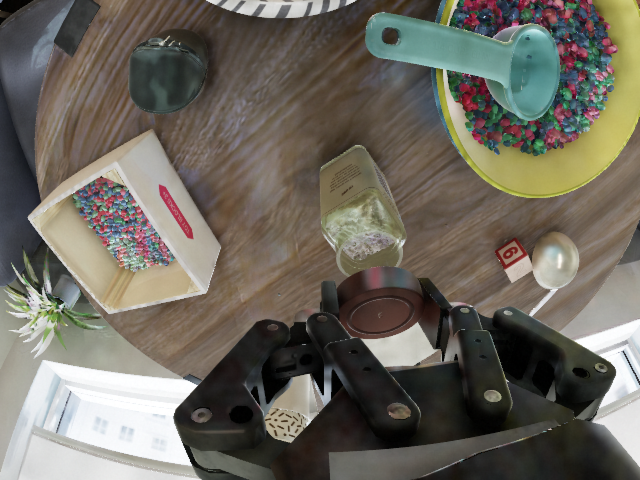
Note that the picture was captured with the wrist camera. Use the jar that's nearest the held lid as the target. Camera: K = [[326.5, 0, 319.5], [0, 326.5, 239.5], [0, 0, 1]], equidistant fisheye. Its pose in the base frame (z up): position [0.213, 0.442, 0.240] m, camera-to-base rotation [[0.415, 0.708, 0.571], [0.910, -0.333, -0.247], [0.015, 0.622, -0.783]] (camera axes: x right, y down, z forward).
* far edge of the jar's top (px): [374, 280]
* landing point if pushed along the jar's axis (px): [369, 257]
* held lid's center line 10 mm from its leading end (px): [380, 312]
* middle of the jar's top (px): [370, 257]
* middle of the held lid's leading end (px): [377, 296]
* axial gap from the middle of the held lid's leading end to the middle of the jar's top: 29.4 mm
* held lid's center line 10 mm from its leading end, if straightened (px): [379, 311]
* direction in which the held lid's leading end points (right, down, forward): [-0.03, -0.68, 0.73]
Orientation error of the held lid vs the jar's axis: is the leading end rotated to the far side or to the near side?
near side
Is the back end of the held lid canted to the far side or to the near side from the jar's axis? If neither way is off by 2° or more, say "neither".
far side
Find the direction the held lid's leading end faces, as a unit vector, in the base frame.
[-0.08, 0.02, -1.00]
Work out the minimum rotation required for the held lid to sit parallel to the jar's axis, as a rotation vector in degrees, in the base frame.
[-1, -5, 0]
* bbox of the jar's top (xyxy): [336, 230, 403, 281]
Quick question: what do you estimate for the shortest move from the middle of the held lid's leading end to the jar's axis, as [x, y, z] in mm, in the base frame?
[0.2, 0.1, 0.0]
